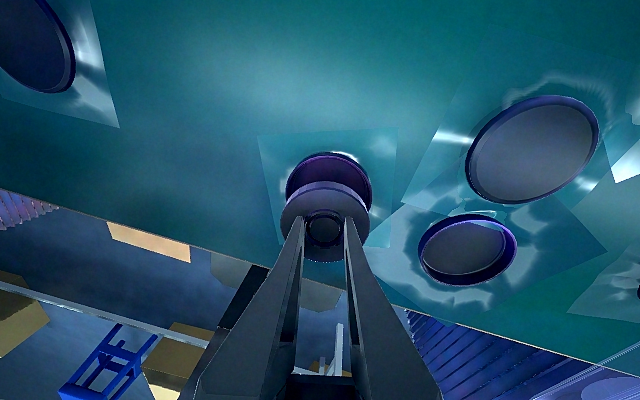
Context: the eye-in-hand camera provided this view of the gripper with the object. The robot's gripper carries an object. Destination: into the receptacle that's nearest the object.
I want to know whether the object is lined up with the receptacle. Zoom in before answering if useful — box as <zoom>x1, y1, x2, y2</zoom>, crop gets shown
<zoom>260, 140, 420, 300</zoom>
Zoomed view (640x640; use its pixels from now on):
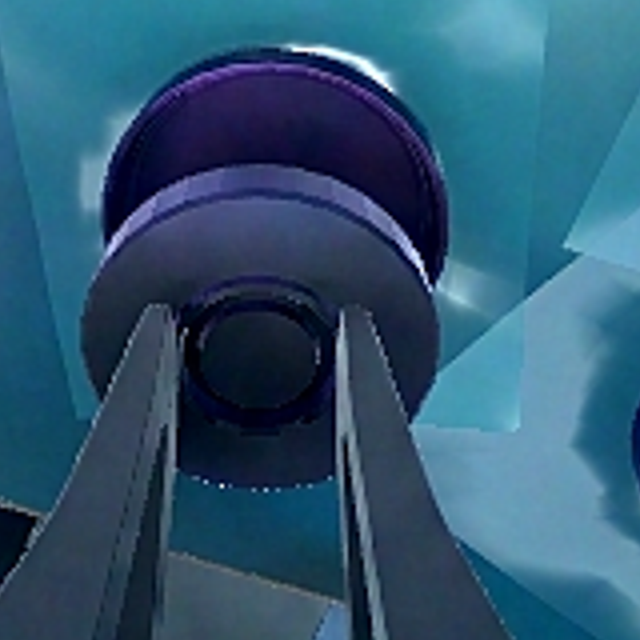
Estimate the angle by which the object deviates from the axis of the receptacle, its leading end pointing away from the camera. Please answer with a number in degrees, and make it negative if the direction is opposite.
1
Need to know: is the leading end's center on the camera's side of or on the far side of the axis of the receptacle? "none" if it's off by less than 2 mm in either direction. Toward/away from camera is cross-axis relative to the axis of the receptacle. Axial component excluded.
Far side
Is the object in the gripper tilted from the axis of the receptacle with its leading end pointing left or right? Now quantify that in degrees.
5° left
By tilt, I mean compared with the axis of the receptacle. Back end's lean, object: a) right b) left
a
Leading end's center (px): [260, 315]
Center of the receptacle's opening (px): [270, 233]
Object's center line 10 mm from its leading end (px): [259, 350]
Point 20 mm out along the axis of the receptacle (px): [258, 290]
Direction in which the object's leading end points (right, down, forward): [0.04, -0.45, 0.89]
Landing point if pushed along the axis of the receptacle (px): [269, 271]
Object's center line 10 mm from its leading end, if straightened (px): [253, 350]
